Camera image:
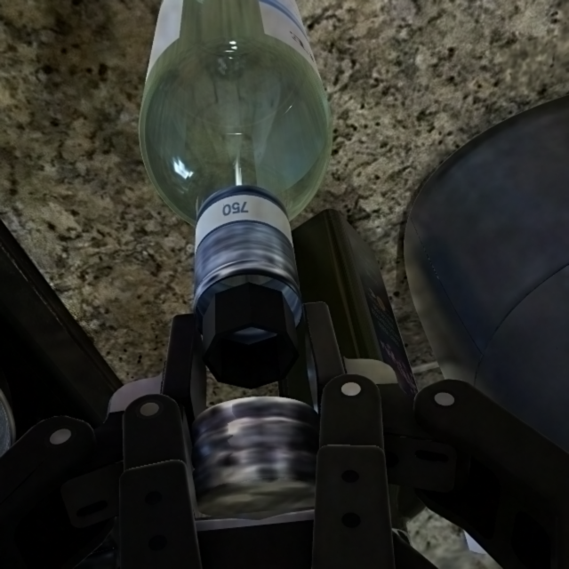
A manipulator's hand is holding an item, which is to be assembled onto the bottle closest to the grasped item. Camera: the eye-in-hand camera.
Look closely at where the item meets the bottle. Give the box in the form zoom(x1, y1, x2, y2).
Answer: zoom(120, 280, 380, 540)
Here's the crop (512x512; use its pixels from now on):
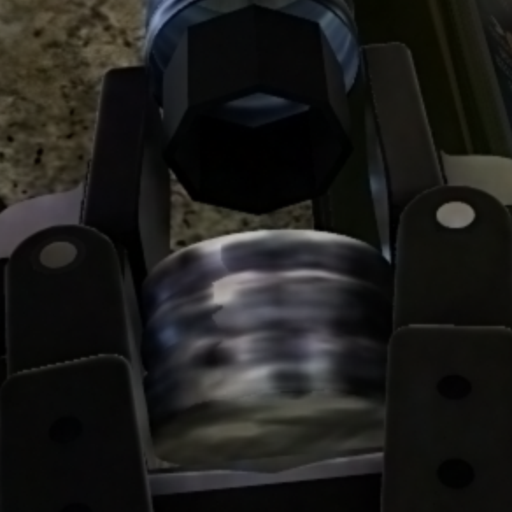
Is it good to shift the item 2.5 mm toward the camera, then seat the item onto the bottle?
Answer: Not yet. Swing the item's tail end 15° toward the camera, pivoting on its leading end. Then make that move, and slide it straight on.
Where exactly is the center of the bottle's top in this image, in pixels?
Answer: (259,152)
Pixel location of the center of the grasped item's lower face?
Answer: (268,280)
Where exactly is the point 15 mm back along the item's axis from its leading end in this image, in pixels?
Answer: (275,409)
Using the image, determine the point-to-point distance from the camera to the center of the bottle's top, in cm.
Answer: 15.9 cm
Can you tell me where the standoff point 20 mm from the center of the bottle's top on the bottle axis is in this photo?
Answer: (267,280)
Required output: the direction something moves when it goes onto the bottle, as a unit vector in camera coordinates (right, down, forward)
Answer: [-0.09, -0.65, 0.76]
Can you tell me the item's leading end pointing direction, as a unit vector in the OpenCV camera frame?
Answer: [-0.08, -0.82, 0.56]
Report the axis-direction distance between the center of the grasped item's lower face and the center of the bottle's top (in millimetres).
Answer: 18.1 mm
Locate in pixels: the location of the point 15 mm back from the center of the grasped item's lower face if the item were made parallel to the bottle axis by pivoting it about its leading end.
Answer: (275,393)
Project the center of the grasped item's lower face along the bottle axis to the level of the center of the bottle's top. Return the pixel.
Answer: (260,165)
